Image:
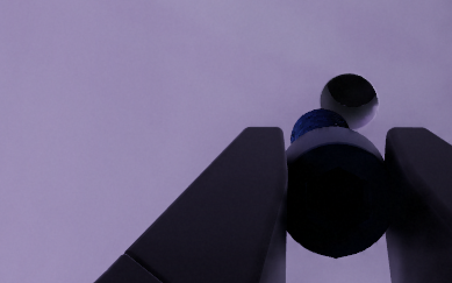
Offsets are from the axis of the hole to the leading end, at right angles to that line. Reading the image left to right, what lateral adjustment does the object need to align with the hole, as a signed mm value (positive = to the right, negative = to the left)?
+2.6 mm
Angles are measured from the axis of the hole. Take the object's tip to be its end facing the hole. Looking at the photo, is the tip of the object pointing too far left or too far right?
It's pointing too far left.
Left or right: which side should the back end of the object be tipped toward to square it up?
Left
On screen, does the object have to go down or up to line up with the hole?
Down
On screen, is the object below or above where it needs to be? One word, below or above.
above
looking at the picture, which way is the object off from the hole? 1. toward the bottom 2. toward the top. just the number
2
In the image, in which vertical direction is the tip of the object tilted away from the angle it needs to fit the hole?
Down
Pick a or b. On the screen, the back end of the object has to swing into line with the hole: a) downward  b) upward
a
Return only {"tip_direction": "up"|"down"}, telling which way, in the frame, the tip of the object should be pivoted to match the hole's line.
{"tip_direction": "up"}
